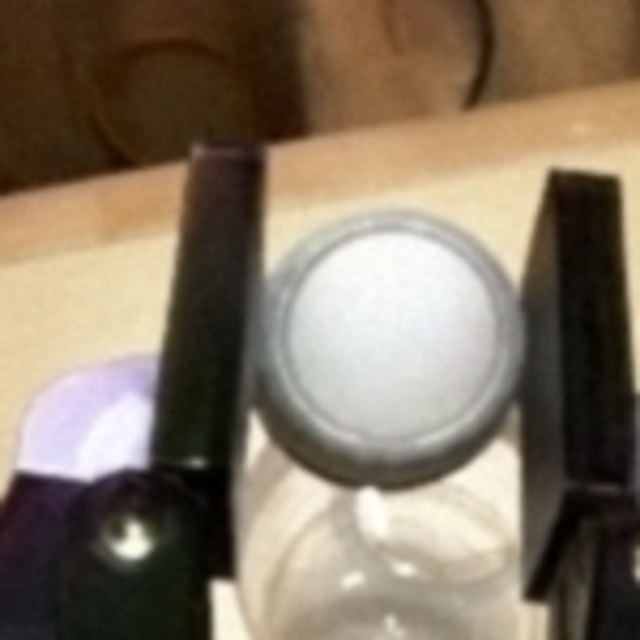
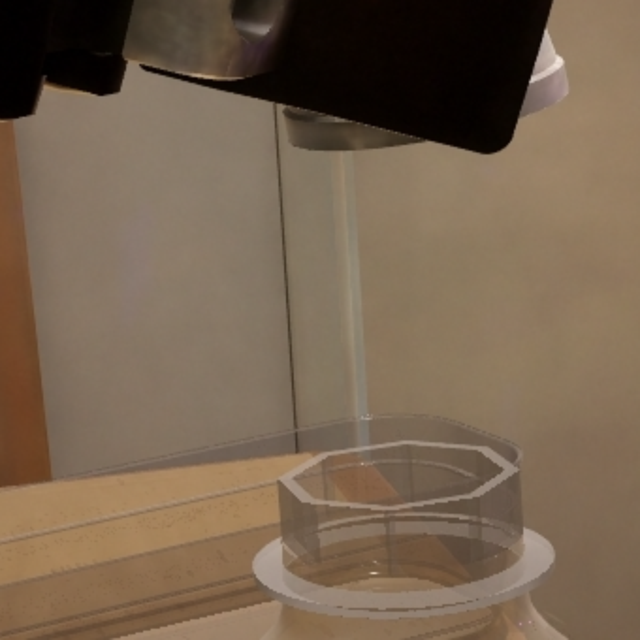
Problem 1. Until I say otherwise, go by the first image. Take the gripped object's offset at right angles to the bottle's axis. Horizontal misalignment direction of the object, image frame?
left
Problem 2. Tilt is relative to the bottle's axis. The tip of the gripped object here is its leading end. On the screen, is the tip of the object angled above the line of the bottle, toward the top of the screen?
Yes
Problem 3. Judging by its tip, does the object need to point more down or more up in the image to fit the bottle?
down
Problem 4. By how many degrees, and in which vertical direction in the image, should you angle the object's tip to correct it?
8.4° down
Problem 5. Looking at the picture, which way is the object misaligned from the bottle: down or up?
Up
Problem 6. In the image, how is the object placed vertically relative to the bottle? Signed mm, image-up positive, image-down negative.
+5.4 mm
